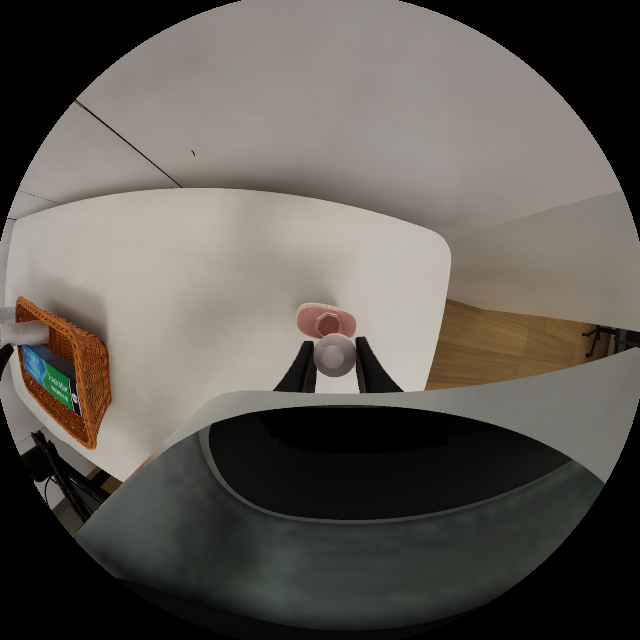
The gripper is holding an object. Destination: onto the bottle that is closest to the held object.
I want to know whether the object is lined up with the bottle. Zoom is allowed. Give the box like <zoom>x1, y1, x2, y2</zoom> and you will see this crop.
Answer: <zoom>250, 290, 380, 420</zoom>
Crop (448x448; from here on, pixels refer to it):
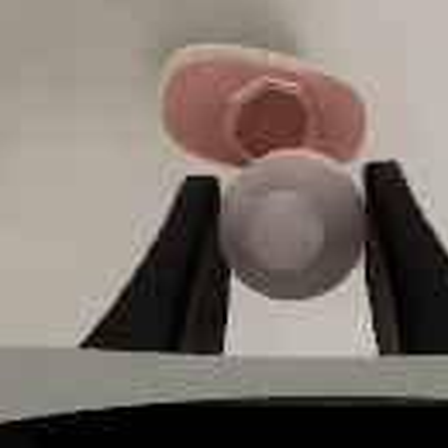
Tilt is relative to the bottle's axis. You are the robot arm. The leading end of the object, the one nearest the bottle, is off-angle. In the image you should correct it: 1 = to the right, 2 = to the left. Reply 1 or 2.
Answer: 2
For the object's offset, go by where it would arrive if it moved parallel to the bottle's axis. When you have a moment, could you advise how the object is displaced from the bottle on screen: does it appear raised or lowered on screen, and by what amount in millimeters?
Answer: Lowered, 14 mm
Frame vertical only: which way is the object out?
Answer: Toward the bottom
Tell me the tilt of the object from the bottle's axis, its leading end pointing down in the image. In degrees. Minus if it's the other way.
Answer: 4.2
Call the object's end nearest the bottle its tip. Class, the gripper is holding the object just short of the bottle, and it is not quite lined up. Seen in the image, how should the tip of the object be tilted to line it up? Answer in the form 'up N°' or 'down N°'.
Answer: up 4.2°
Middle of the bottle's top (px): (276, 130)
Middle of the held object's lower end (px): (295, 215)
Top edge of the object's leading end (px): (296, 147)
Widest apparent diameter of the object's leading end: 136 px
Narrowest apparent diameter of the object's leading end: 133 px
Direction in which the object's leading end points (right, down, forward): [0.12, -0.03, 0.99]
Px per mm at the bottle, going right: 5.0
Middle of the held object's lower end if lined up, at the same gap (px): (283, 140)
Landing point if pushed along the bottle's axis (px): (288, 201)
